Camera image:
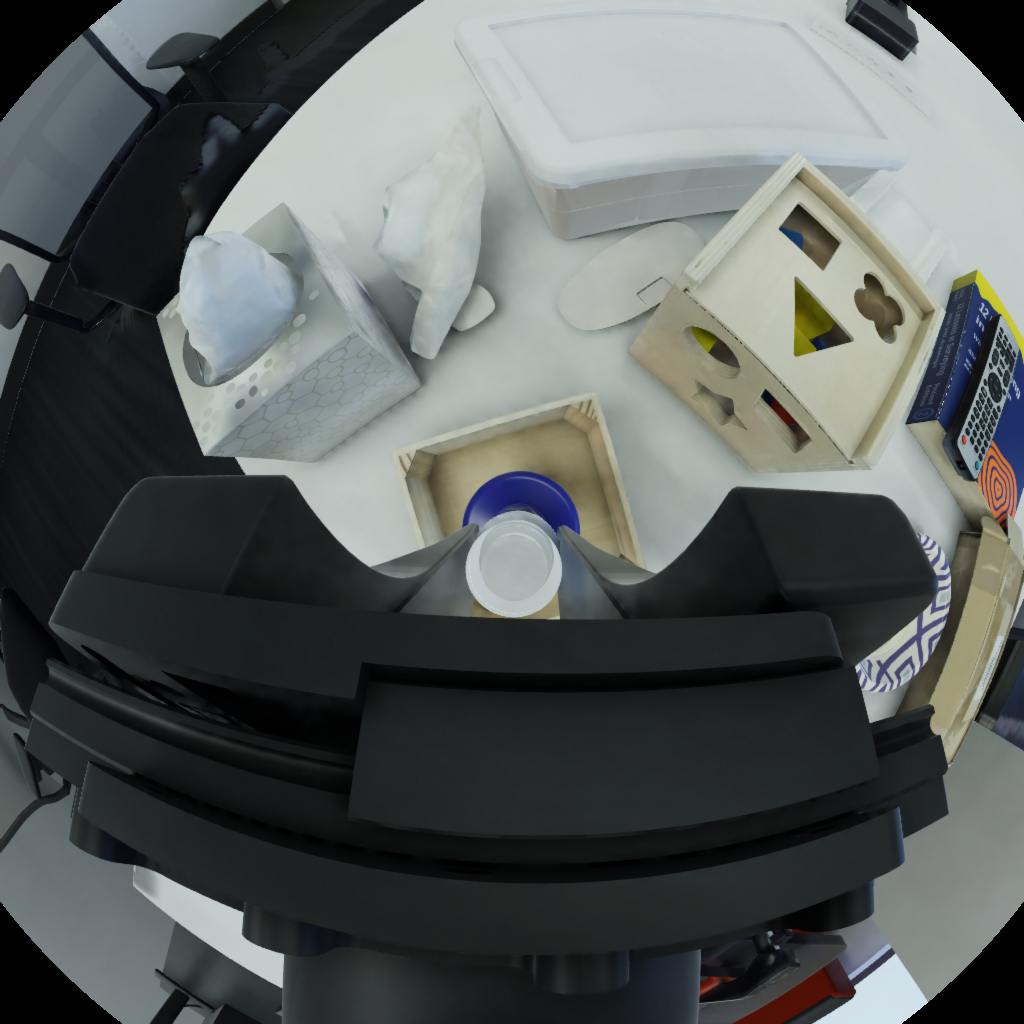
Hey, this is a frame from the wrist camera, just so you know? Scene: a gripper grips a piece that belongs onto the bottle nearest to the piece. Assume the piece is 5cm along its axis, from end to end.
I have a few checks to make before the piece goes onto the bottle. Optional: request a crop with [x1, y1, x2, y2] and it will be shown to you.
[460, 480, 600, 620]
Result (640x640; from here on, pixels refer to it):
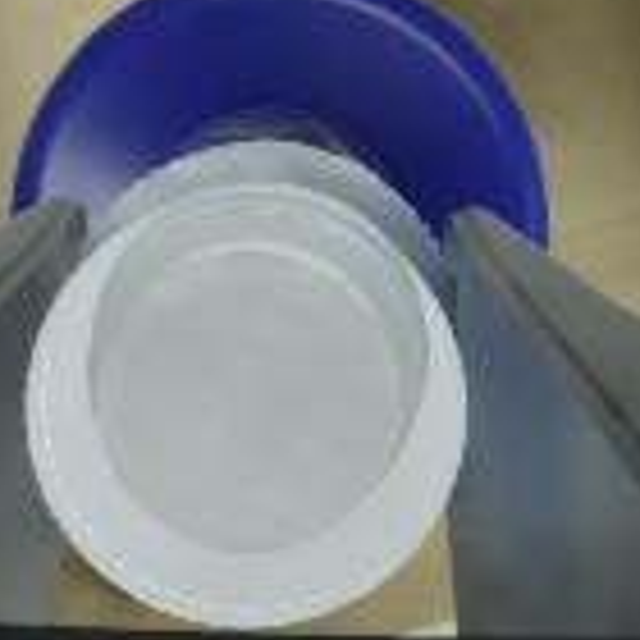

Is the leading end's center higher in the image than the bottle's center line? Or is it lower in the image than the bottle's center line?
lower

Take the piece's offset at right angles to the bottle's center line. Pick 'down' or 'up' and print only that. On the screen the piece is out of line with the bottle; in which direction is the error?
down

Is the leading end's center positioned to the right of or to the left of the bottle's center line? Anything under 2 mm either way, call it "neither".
neither

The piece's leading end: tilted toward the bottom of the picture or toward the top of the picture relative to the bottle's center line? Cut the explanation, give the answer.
down

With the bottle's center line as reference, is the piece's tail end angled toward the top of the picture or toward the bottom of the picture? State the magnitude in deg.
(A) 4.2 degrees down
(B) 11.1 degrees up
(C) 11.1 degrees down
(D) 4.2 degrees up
D
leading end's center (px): (264, 330)
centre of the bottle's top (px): (268, 258)
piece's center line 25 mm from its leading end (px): (256, 364)
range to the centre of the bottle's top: 16.8 cm
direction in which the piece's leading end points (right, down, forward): [0.03, 0.01, 1.00]

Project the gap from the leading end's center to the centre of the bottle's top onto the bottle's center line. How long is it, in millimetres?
Unclear from nearly end-on: roughly 6 to 23 mm. A side view would help.
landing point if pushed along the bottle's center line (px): (274, 293)
